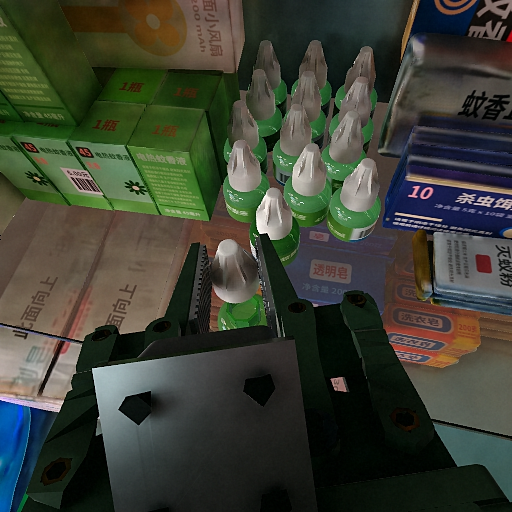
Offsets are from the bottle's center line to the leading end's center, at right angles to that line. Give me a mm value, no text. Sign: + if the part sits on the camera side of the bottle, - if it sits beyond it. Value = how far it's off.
-5.0

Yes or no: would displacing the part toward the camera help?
Yes
